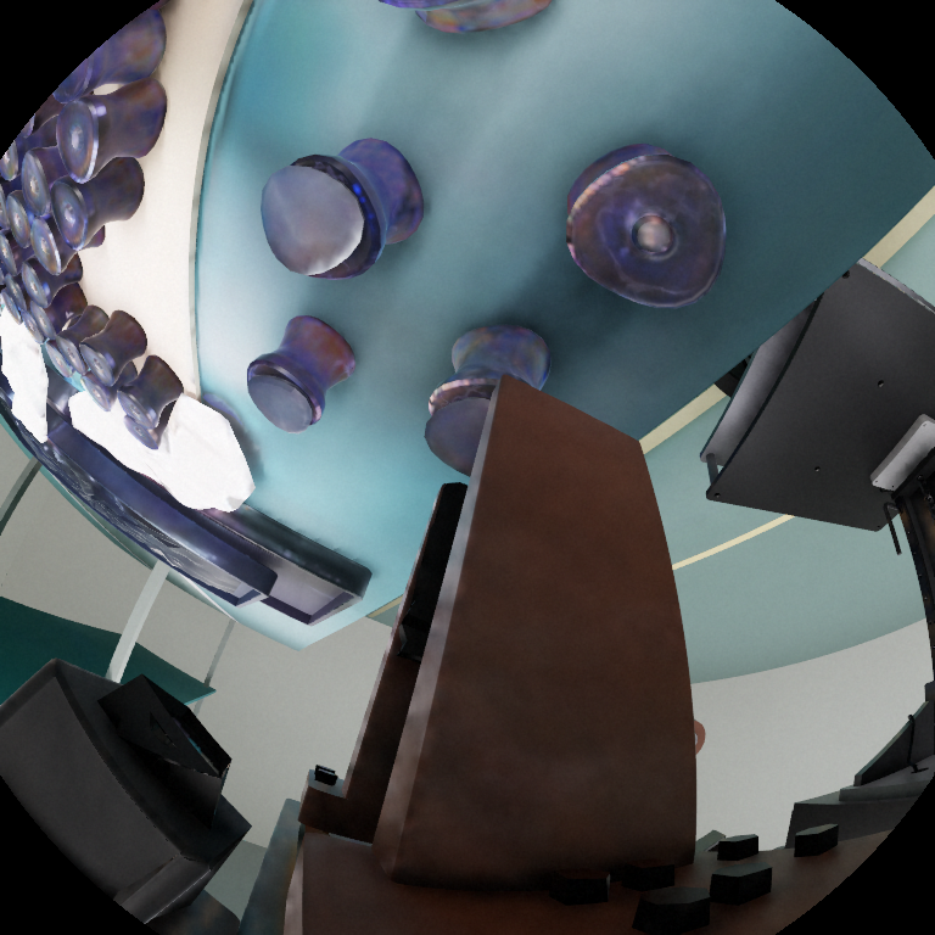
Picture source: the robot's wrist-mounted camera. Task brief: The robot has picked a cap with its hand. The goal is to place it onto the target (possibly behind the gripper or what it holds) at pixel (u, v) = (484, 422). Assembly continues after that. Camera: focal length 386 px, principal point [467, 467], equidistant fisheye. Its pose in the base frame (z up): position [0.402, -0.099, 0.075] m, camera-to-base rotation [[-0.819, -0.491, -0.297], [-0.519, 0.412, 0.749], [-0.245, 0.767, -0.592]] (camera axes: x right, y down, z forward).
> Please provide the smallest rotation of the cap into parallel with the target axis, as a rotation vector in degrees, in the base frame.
[-7, -6, 0]
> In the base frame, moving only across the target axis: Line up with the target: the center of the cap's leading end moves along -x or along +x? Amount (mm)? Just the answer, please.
-x, 0.5 mm
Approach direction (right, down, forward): [0.25, -0.77, 0.59]
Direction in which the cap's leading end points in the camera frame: [0.26, -0.66, 0.71]
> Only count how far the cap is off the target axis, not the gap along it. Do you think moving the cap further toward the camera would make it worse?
Yes
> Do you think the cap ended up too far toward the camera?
Yes
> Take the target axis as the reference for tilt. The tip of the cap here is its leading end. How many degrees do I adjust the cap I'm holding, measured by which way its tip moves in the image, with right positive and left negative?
-3°
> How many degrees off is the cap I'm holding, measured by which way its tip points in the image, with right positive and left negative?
3°
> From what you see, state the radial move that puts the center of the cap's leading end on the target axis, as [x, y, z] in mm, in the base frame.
[-0.5, 0.5, 0.0]
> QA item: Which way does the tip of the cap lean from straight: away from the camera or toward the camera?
The tip leans 9° away from the camera.
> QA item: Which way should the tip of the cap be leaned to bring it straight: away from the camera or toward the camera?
The tip should be leaned 9° toward the camera.
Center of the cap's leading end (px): [477, 439]
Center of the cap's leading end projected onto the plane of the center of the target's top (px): [483, 420]
